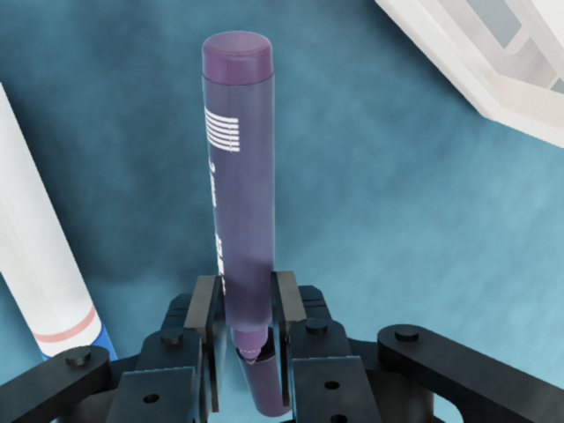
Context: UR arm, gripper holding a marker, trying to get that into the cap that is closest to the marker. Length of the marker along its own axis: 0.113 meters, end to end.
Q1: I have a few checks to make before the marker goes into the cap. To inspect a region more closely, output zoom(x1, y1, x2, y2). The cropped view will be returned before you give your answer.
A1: zoom(190, 263, 350, 423)
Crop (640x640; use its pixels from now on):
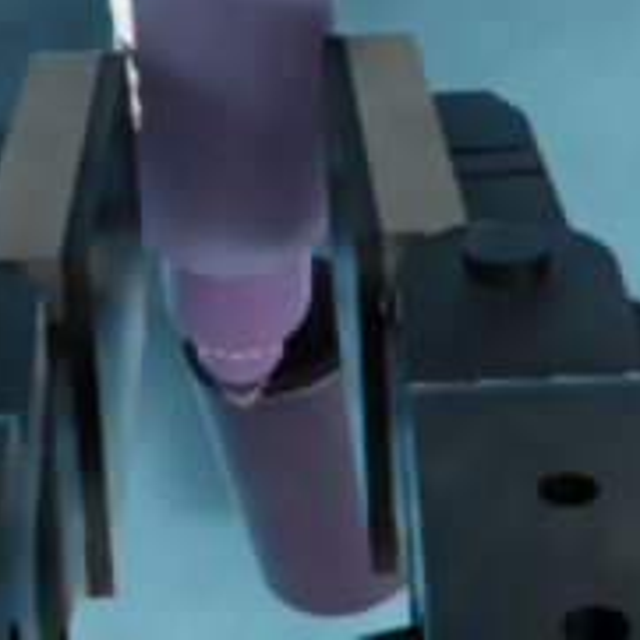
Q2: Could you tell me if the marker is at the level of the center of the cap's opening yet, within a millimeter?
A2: Yes
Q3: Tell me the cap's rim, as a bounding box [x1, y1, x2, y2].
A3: [208, 270, 344, 376]
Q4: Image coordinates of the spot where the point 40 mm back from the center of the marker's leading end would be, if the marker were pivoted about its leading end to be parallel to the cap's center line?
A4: (130, 49)
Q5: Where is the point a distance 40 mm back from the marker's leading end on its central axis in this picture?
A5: (228, 67)
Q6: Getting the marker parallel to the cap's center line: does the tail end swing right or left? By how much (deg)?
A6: Left, 10°
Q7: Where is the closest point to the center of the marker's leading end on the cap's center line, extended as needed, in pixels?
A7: (274, 316)
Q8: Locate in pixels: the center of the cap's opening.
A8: (276, 322)
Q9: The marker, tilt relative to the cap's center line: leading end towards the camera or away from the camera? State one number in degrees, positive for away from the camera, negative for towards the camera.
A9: 7
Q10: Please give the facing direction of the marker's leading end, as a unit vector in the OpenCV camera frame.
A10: [-0.01, 0.80, 0.60]
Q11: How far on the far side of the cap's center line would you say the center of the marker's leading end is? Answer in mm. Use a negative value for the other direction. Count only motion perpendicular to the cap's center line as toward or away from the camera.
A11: -8.3
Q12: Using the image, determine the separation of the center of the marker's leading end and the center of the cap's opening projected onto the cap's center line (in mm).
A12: 0.8 mm
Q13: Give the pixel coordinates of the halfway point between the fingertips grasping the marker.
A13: (230, 205)
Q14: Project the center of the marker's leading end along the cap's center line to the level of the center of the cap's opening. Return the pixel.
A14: (244, 405)
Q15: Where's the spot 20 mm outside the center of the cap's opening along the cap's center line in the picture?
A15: (228, 160)
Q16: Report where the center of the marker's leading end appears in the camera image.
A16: (242, 399)
